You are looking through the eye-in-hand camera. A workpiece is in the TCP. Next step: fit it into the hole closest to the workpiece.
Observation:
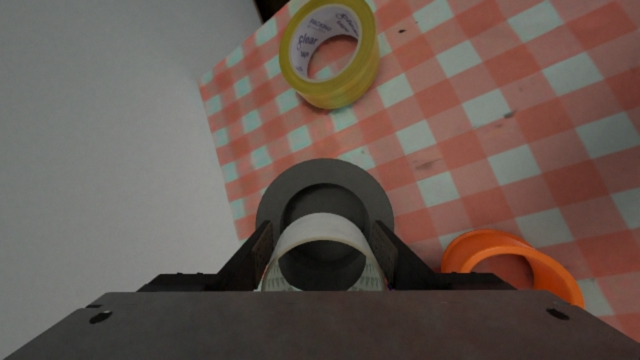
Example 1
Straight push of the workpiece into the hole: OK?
No. Swing the workpiece's back end 5° nearer to the camera, pivoting on its leading end. Move the workpiece 4.1 mm to the right and 20.4 mm nearer to the camera. Then guide it straight in.
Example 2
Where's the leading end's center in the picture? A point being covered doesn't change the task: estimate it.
(322, 257)
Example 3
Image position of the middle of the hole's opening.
(325, 228)
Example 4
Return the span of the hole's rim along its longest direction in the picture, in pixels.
91
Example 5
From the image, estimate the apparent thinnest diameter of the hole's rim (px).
88
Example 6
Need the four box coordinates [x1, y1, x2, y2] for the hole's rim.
[279, 183, 370, 271]
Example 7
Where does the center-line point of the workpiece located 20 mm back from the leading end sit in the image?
(322, 272)
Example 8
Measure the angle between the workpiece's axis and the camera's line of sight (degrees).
30
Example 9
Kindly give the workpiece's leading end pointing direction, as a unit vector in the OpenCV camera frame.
[-0.01, -0.17, 0.99]
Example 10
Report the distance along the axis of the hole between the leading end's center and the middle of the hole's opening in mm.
Can't tell exactly from this far: roughly 0 to 21 mm. A closer look would settle it.
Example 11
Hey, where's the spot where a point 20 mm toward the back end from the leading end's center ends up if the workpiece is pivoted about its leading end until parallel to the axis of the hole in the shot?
(322, 270)
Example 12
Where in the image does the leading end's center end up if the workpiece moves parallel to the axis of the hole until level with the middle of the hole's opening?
(321, 249)
